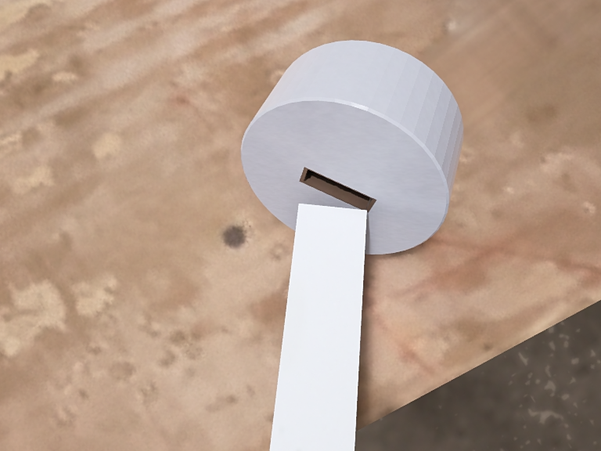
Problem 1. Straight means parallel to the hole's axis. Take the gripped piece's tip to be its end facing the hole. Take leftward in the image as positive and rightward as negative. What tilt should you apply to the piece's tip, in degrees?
-16.8°
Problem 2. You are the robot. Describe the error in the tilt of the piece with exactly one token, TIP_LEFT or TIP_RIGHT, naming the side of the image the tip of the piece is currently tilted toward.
TIP_LEFT
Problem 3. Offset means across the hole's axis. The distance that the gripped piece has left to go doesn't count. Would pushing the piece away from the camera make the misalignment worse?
Yes
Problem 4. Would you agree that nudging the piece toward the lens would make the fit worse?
No
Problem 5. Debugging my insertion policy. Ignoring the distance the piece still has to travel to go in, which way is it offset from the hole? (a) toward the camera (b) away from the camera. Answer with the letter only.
b
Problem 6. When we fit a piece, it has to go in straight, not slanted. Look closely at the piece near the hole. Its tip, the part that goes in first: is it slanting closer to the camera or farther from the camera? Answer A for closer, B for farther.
A
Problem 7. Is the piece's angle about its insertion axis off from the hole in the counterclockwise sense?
Yes.
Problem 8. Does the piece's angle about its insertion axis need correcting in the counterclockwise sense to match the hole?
No.
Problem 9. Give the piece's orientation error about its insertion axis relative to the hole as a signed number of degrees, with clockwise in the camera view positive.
-9.3°
